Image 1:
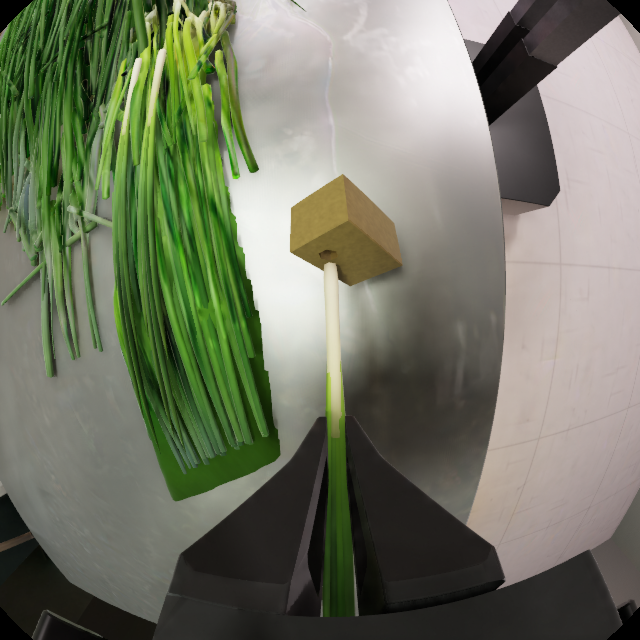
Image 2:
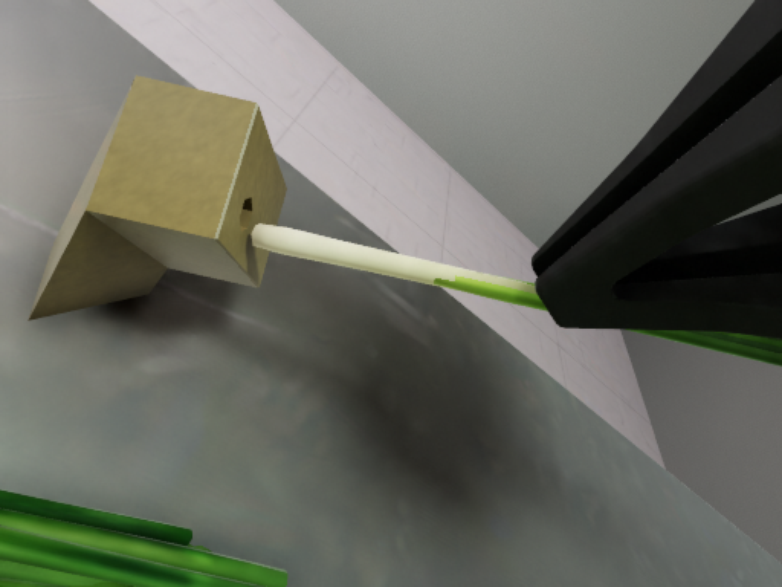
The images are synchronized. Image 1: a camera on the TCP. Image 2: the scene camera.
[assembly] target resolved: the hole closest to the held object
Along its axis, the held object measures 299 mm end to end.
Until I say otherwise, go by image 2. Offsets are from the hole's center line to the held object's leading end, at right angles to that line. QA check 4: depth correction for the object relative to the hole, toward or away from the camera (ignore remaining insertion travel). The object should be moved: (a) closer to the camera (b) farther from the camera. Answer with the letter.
a
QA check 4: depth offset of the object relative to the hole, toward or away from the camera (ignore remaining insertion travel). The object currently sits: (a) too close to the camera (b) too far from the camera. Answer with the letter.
b
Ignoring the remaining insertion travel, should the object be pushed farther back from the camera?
No.
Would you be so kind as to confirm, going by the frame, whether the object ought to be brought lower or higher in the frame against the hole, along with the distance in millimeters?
Higher, 4 mm
